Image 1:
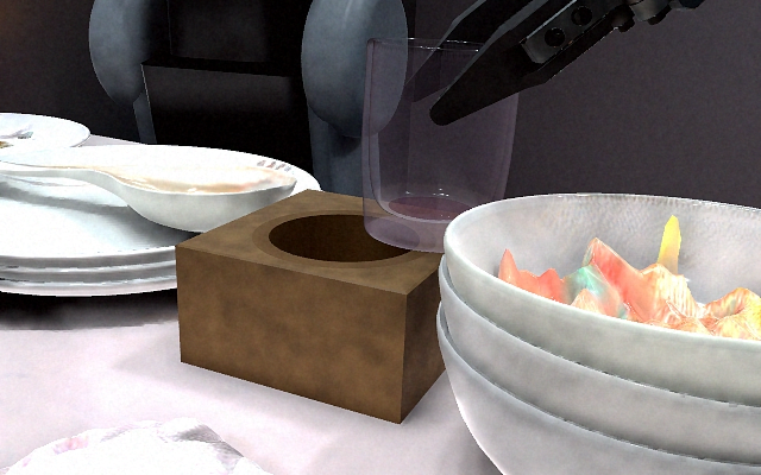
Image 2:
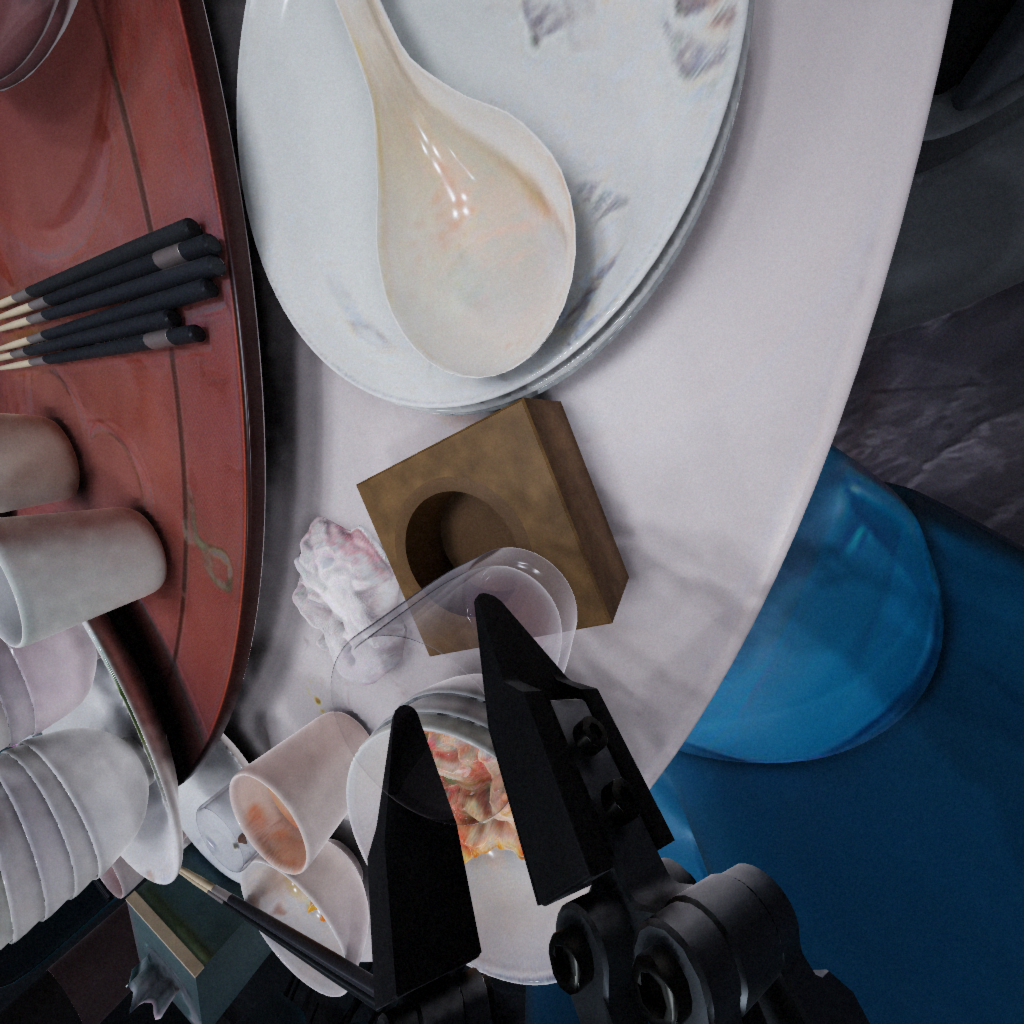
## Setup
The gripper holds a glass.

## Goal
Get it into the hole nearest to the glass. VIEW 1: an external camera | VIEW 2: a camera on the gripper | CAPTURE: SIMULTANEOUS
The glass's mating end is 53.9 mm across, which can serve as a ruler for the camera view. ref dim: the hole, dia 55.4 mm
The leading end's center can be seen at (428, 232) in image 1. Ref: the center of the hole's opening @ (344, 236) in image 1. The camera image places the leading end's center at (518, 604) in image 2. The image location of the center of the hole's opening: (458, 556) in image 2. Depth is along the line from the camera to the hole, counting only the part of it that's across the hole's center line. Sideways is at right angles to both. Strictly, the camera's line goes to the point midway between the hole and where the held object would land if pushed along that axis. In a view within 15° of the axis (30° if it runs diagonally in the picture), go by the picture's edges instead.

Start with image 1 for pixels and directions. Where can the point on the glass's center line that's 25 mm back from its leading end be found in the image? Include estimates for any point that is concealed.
(434, 167)

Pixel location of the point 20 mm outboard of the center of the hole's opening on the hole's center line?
(345, 183)

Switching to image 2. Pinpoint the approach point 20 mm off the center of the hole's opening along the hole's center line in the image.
(430, 573)

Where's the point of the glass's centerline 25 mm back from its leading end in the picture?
(491, 636)

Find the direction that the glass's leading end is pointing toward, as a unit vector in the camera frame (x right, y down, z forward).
[0.38, -0.23, 0.89]

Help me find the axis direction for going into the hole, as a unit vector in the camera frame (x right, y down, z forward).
[0.40, -0.22, 0.89]

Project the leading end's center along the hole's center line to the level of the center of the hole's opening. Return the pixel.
(518, 603)

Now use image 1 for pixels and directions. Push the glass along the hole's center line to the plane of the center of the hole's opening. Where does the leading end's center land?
(428, 234)

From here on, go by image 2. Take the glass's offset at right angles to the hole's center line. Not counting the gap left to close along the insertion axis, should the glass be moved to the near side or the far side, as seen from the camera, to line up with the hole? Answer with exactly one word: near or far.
far

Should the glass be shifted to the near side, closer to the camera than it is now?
No

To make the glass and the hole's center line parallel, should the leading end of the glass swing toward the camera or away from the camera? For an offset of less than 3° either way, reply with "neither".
neither

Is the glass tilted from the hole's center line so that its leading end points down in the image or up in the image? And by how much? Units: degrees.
Up, 1°

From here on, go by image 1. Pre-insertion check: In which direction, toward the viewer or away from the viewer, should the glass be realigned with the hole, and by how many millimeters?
Toward the viewer, 7 mm

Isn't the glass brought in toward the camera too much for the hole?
No

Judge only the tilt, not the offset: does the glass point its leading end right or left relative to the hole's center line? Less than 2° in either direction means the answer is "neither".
neither
